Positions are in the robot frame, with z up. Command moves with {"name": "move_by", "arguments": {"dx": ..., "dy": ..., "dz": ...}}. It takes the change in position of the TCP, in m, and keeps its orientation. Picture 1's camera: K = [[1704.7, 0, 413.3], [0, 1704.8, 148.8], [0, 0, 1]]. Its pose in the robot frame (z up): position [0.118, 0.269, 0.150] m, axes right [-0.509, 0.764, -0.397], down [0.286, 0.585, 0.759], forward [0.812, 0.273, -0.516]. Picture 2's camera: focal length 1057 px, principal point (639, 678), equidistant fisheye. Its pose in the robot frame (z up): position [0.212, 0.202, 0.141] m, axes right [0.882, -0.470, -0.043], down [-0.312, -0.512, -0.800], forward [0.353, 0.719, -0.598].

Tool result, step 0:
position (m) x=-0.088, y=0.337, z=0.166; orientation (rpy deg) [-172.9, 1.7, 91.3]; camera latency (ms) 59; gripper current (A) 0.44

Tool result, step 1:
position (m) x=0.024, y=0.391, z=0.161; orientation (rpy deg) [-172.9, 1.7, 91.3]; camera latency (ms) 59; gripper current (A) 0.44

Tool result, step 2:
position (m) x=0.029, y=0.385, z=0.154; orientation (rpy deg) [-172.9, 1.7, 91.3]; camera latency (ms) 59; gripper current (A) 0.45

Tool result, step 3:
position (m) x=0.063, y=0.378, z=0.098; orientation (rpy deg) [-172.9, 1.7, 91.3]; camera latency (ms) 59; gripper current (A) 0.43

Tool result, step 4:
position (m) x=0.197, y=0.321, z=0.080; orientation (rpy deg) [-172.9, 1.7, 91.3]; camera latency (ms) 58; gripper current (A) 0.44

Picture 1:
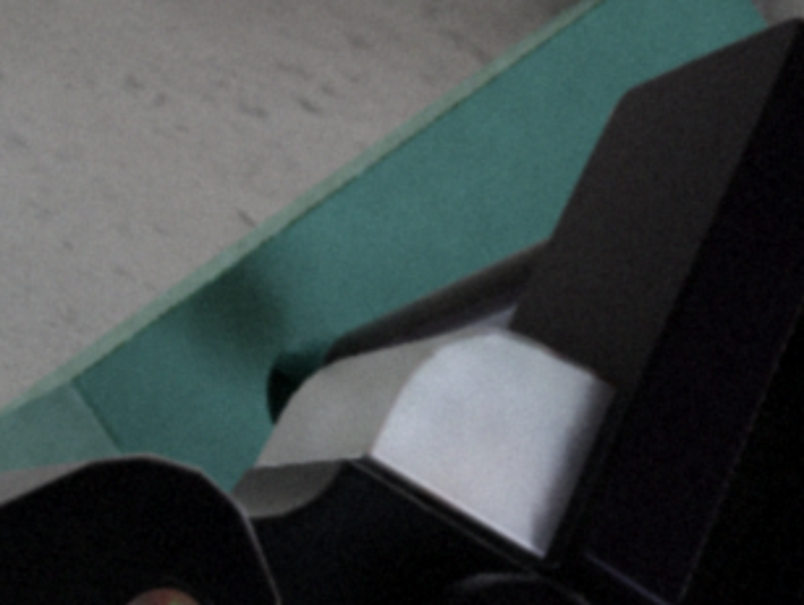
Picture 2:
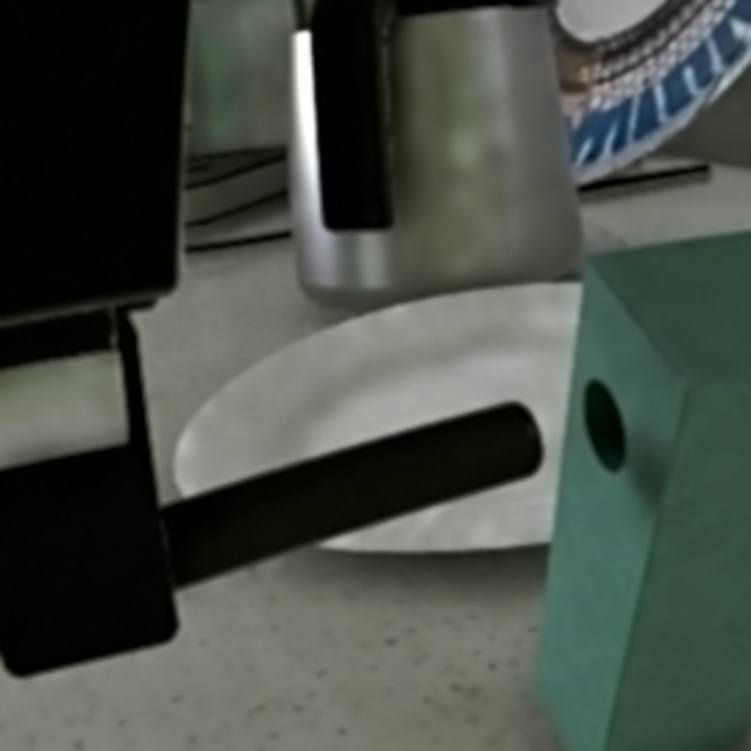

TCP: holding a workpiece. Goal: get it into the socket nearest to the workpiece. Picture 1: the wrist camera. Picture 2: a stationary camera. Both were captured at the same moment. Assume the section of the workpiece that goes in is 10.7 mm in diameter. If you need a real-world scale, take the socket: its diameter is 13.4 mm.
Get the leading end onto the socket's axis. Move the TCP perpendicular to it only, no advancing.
{"name": "move_by", "arguments": {"dx": 0.000, "dy": 0.001, "dz": -0.002}}
